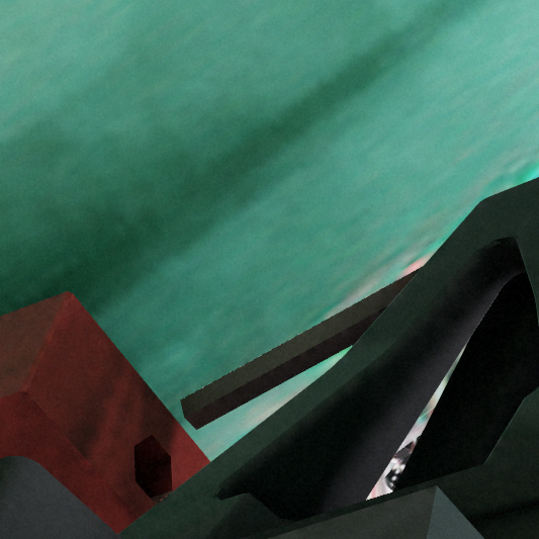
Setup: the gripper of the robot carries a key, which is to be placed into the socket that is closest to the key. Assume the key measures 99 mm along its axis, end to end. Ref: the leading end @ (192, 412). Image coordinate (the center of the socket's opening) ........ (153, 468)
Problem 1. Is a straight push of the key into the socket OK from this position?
No. Swing the key's rear end 10° down in the image and 3° closer to the camera, pivoting on its leading end. Move the key 5.7 mm down in the image and 2.0 mm closer to the camera. Then slide it straight in.
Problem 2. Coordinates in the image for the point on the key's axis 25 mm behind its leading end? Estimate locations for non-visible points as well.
(343, 329)
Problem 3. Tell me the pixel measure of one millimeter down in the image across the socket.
7.3
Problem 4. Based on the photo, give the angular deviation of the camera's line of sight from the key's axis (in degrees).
62°
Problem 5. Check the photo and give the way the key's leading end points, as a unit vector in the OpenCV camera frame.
[-0.86, 0.48, 0.18]
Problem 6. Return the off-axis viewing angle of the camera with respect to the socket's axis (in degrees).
57°
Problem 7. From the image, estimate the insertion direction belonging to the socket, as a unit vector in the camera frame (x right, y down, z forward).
[-0.91, 0.33, 0.25]
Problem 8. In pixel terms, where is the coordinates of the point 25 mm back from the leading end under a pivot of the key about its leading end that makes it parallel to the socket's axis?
(351, 359)
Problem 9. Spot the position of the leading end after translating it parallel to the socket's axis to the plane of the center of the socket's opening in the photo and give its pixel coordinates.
(149, 426)
